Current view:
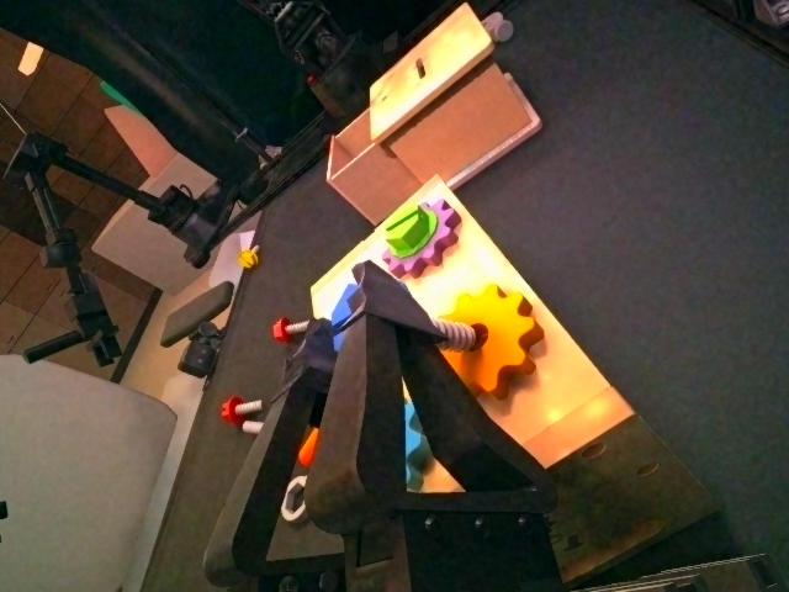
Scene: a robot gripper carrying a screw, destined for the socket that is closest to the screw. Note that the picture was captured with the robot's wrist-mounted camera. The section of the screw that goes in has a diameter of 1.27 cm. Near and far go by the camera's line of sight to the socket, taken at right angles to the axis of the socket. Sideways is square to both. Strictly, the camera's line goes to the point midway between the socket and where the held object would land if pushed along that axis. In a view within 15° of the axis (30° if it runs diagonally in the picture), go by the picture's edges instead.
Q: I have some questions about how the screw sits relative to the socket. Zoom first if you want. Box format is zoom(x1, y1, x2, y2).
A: zoom(420, 270, 550, 400)
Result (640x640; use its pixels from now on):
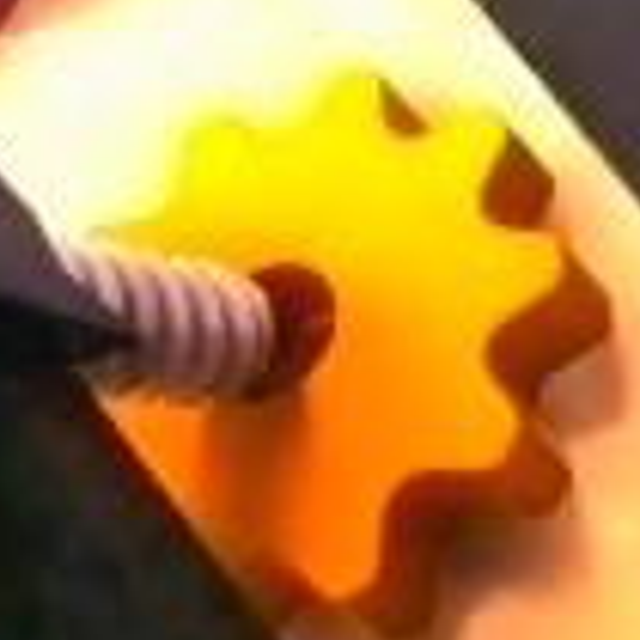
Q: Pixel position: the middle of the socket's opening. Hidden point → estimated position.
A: (266, 331)
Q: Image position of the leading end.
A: (227, 334)
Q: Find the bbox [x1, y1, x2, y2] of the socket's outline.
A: [200, 262, 335, 402]
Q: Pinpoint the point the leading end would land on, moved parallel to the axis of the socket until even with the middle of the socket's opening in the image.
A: (252, 355)
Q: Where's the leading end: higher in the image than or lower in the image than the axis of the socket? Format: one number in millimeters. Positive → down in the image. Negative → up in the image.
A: 2.4
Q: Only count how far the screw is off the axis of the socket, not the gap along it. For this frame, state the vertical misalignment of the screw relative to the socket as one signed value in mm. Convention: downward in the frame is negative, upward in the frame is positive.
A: -2.4 mm
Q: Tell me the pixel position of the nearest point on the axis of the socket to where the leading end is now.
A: (242, 310)
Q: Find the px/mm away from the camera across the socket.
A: 8.6
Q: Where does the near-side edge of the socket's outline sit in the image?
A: (312, 370)
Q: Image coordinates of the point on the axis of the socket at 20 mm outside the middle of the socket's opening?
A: (136, 216)
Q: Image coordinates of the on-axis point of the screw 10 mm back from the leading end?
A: (148, 320)
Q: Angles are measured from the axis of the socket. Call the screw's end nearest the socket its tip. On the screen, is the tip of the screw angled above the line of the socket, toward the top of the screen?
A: Yes
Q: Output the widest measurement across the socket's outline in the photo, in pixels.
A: 156 px
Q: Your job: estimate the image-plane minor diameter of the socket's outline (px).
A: 115 px
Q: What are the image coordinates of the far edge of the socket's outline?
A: (223, 294)
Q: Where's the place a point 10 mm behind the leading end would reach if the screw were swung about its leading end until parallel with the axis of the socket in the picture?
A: (162, 277)
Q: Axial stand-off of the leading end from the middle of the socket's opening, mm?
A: 3.9 mm
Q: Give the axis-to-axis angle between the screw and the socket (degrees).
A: 22°
